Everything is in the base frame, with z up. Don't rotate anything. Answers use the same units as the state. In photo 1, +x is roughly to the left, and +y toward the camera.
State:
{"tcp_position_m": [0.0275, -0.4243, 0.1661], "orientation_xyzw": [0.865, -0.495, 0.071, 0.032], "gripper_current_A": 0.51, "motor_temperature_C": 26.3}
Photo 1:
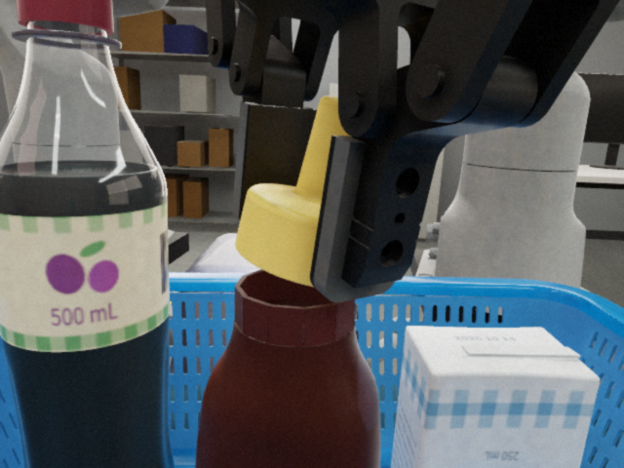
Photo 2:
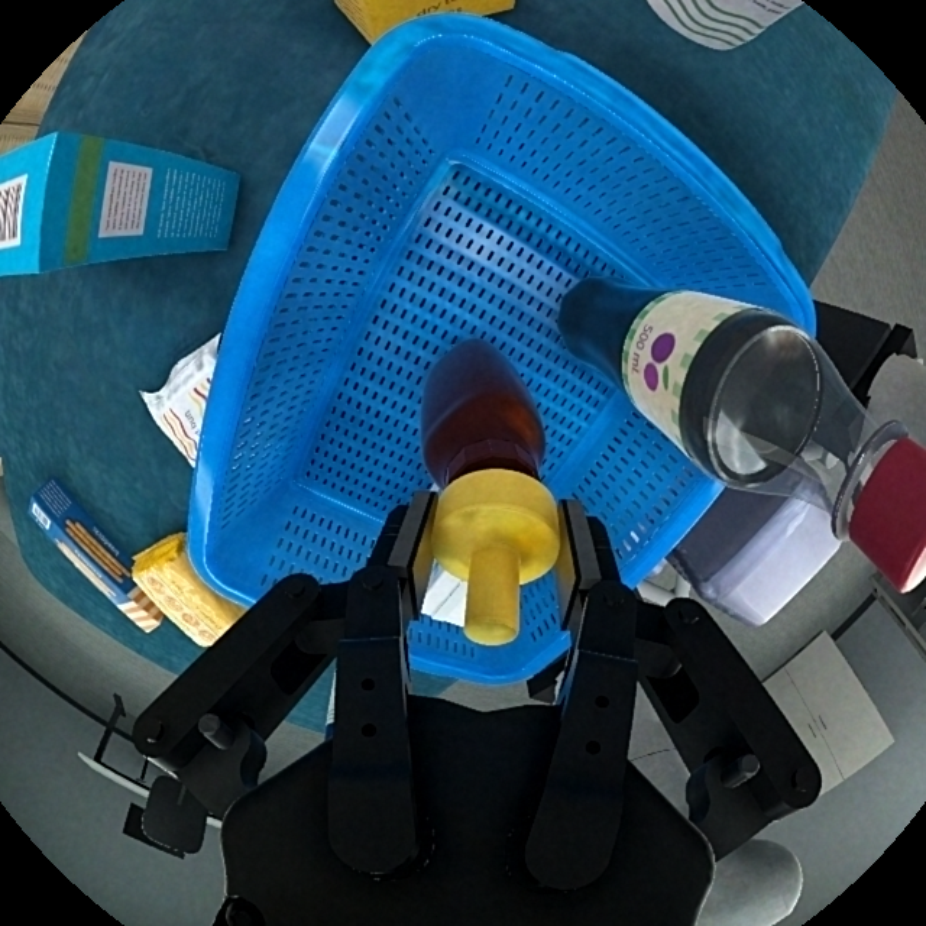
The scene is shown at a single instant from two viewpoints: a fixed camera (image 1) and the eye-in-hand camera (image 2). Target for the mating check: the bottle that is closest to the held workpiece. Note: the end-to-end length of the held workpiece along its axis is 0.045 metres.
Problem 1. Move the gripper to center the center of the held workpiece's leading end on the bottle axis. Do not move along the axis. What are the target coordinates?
[0.0297, -0.4231, 0.1661]

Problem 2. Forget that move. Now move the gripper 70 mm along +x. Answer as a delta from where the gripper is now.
[0.0700, 0.0000, 0.0000]

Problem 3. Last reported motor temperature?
26.3 C
